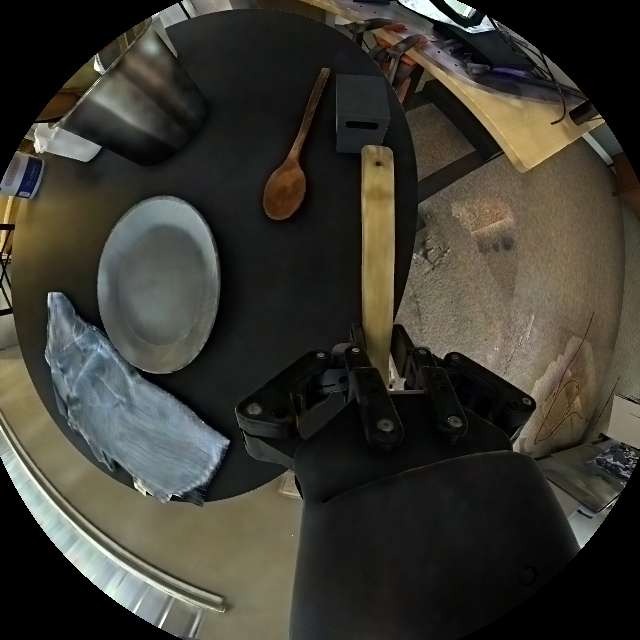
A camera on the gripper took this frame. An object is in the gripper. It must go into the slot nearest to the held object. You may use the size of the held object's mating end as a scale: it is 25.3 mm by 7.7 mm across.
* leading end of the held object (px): (377, 147)
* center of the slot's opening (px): (361, 125)
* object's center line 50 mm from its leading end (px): (379, 201)
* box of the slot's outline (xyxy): [345, 121, 378, 129]
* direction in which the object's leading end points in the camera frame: [0.04, -1.00, -0.07]
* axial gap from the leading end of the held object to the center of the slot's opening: 28.6 mm
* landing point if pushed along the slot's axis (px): (374, 121)
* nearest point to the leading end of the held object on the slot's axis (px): (363, 150)
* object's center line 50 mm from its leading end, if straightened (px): (380, 202)
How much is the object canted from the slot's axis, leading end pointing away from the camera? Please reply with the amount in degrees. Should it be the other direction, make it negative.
4
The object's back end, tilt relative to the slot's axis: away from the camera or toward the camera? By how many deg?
toward, 4°
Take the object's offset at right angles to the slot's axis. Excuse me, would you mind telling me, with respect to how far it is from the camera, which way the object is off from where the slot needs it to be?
Too near the camera
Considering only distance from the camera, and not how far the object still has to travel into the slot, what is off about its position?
It is too close to the camera
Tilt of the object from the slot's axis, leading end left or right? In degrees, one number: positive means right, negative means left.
0
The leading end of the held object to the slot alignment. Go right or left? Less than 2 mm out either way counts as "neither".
left
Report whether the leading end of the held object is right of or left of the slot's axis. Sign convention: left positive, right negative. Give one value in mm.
-11.1
